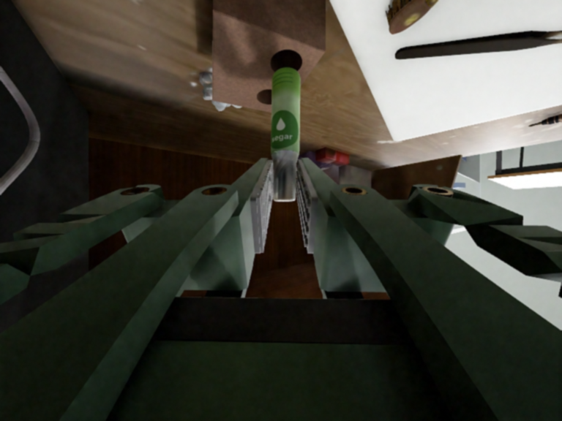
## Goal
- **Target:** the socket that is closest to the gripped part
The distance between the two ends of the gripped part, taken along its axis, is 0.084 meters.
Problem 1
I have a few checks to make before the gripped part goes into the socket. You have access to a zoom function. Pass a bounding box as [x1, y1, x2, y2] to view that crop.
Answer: [190, 30, 380, 220]
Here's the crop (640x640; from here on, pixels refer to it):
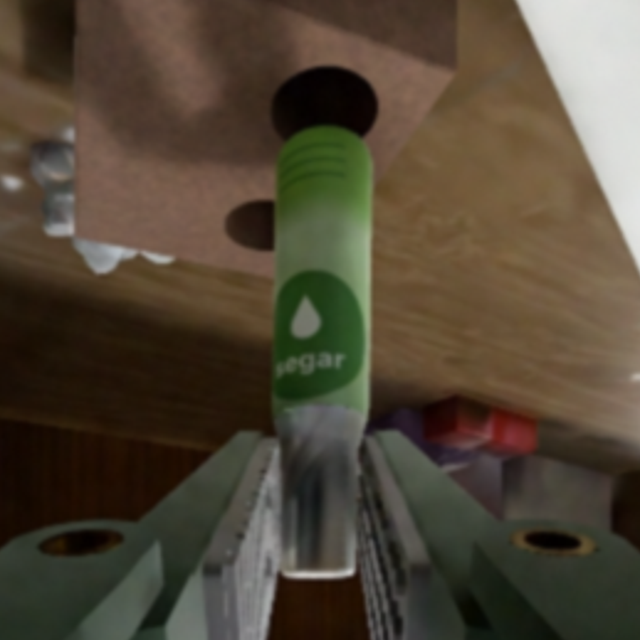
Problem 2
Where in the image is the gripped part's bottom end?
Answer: x=323, y=159
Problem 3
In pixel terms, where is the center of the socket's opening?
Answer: x=323, y=113
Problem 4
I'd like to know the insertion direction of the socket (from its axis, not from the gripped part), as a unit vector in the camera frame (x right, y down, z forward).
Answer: [0.00, -1.00, 0.00]
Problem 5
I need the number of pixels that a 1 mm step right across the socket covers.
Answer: 5.1
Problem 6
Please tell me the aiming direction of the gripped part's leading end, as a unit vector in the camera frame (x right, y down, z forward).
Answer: [0.00, -1.00, 0.02]
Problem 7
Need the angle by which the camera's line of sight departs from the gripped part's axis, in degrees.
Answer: 53
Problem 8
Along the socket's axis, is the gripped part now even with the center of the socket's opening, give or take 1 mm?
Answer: No
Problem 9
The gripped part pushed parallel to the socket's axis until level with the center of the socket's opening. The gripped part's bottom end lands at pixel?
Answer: x=323, y=124
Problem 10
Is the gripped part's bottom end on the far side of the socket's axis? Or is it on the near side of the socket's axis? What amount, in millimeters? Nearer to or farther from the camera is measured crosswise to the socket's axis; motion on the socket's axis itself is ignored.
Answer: 3 mm to the far side
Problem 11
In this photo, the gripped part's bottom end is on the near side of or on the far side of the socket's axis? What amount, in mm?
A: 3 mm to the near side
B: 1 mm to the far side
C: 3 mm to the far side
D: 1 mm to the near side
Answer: C
